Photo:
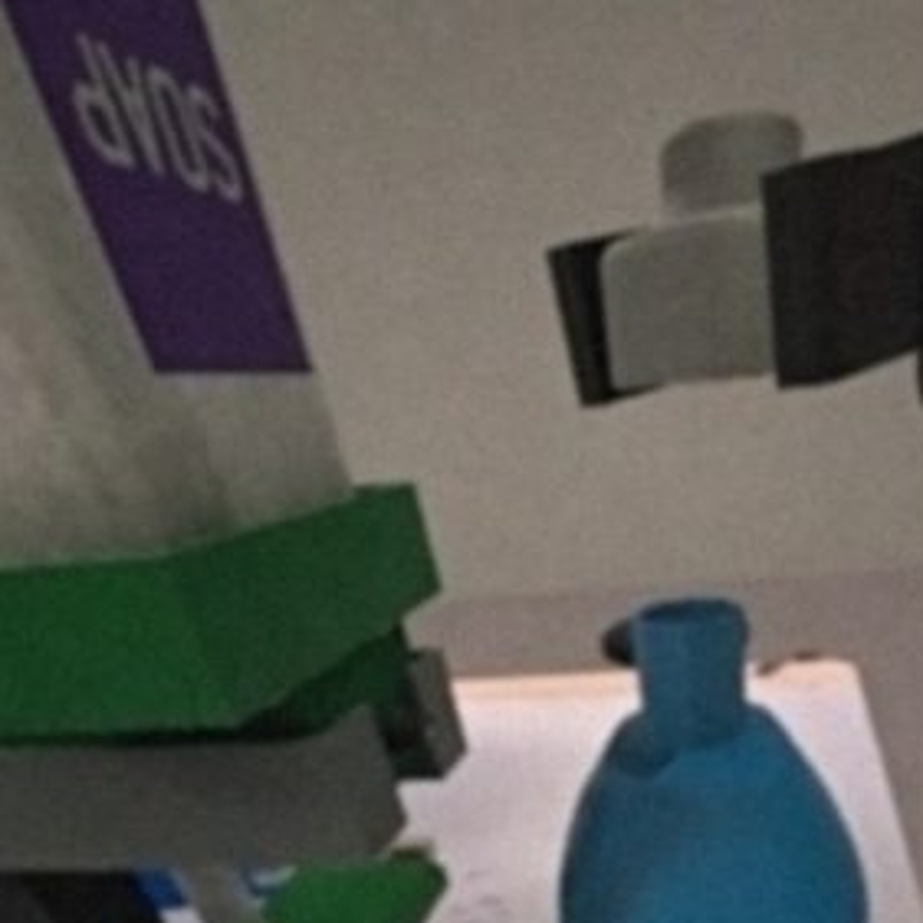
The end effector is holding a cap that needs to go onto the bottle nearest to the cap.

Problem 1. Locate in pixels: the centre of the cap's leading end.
(735,378)
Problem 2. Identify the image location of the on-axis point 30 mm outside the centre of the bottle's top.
(669,381)
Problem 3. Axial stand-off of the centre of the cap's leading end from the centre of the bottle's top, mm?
29.6 mm
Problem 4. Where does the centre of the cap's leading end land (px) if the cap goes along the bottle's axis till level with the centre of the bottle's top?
(742,603)
